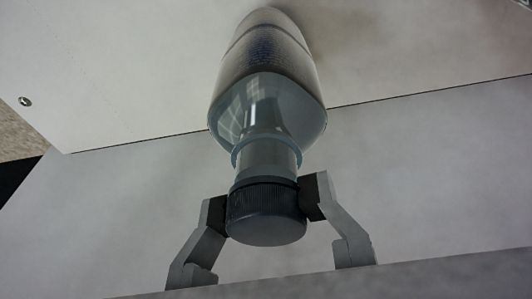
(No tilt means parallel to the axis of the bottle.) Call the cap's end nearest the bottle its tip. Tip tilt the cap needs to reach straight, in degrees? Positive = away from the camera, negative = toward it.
+4°
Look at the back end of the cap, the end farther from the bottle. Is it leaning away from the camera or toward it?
Away
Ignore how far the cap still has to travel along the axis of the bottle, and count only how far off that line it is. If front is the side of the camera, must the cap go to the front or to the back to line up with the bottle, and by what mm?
To the front, 5.1 mm.
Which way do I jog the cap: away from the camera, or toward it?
toward
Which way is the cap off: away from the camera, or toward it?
away
